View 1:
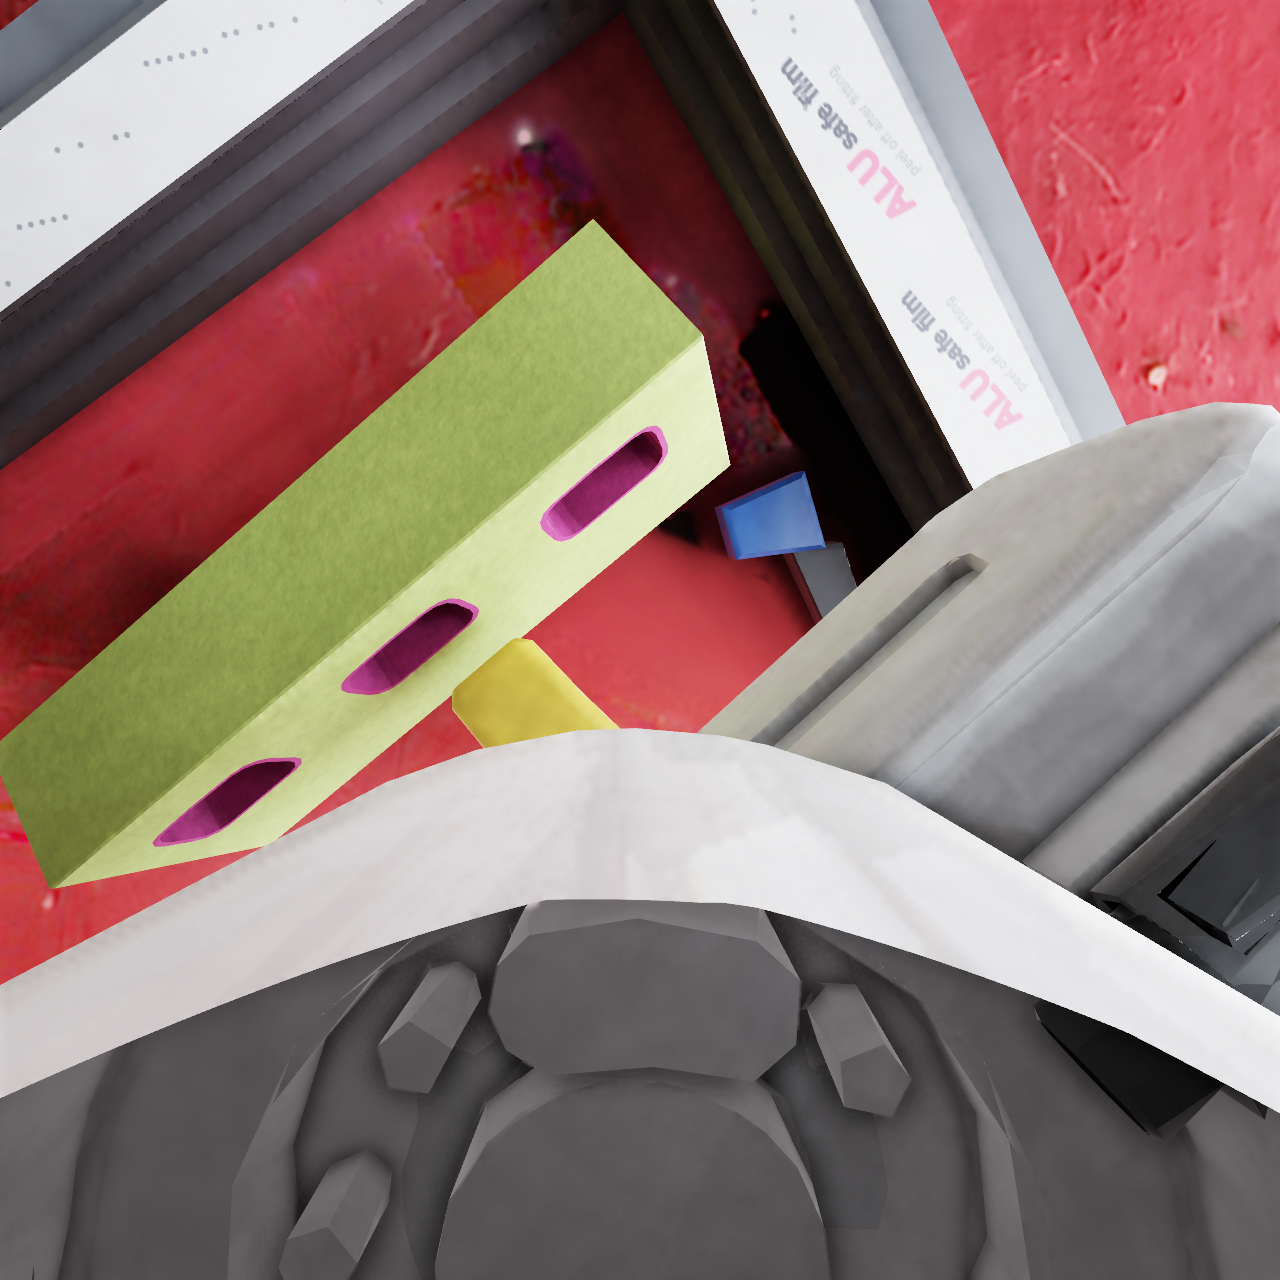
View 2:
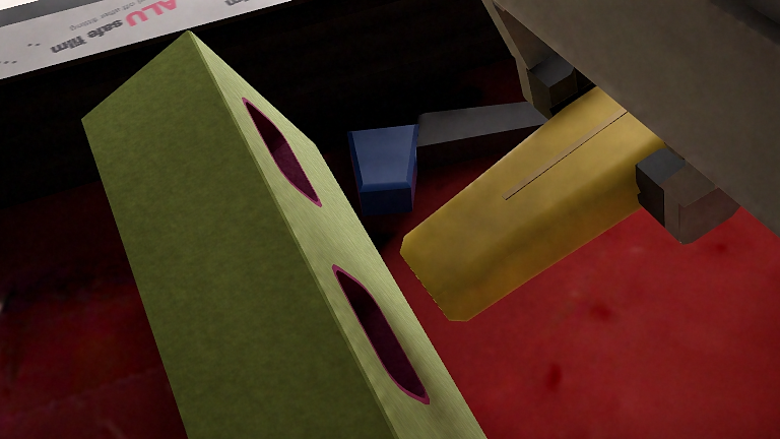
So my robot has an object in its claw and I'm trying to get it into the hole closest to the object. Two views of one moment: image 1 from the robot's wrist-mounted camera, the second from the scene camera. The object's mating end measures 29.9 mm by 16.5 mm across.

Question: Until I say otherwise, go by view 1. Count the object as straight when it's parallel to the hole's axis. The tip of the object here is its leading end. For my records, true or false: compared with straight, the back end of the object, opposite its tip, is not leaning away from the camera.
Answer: False
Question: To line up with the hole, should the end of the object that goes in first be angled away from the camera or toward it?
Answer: away
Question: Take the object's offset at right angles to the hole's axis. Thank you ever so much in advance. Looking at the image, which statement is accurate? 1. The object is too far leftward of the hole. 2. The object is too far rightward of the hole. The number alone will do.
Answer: 2
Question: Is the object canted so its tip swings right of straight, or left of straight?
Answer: Left
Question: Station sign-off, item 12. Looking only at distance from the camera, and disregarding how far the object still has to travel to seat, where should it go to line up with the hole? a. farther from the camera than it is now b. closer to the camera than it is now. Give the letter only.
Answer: b
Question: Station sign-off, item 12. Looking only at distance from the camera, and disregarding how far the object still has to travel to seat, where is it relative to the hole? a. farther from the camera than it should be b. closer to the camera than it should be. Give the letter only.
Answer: a
